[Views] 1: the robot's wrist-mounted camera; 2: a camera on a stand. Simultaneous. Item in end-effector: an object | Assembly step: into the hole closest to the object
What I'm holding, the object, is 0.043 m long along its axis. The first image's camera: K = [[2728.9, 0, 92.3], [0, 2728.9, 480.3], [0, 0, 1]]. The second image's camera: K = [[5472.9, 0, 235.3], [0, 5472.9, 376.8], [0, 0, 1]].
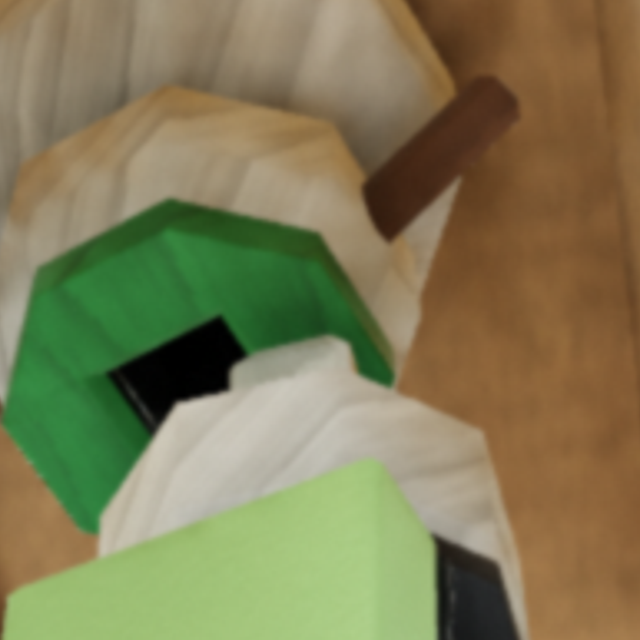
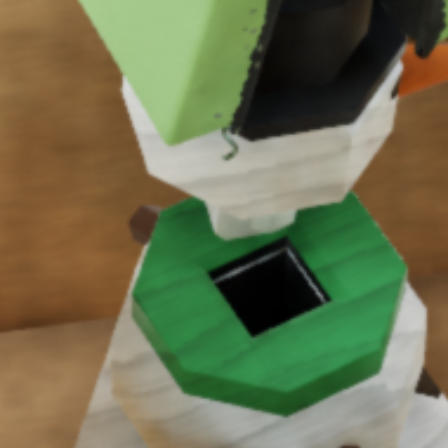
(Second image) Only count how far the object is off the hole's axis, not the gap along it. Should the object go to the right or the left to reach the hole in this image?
The right
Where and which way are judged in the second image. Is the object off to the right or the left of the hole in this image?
The left
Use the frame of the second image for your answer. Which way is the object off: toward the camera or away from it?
Away from the camera, 7.1 mm.
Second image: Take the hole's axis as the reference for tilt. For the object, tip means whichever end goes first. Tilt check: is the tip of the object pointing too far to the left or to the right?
left
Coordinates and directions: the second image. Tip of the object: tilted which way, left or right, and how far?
4.5° to the left
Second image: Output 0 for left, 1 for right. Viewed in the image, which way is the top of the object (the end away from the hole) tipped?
1
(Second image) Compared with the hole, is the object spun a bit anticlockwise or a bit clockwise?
clockwise
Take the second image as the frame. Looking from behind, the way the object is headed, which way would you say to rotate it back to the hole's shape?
Counterclockwise.
